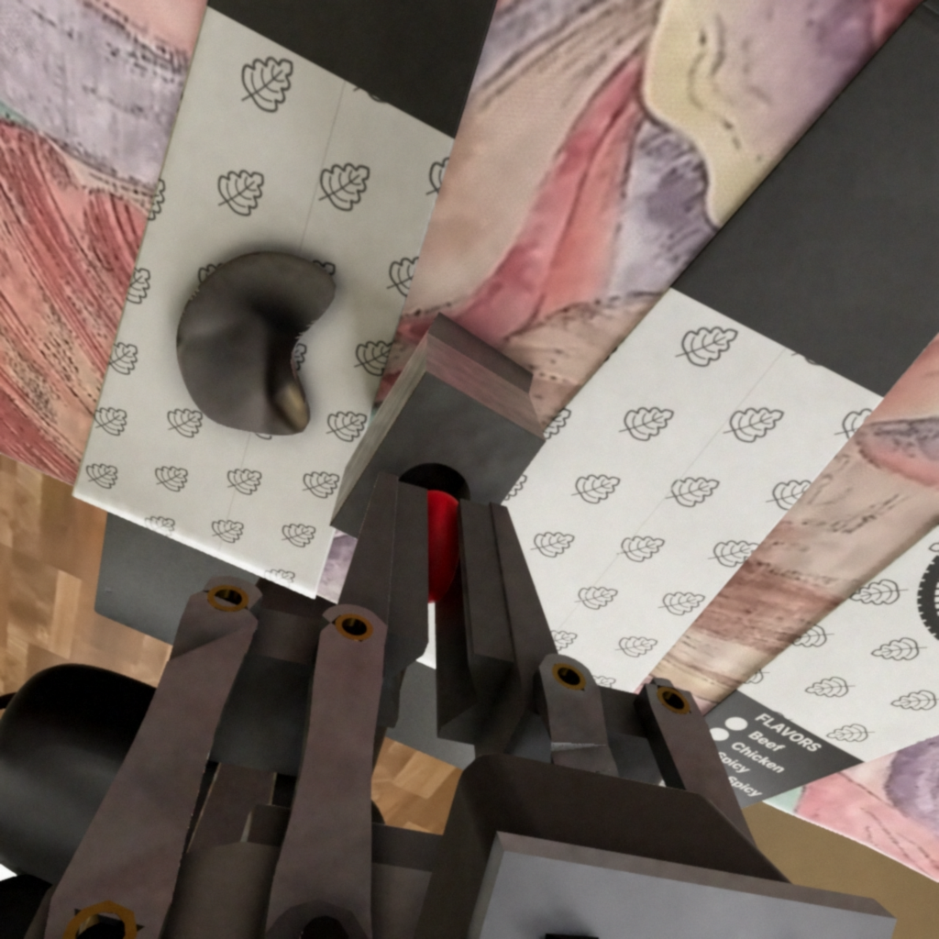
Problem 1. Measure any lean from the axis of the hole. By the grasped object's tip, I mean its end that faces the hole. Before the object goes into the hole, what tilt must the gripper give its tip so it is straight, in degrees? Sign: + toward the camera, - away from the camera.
-7°

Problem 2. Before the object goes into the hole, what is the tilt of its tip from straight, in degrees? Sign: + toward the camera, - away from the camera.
+7°
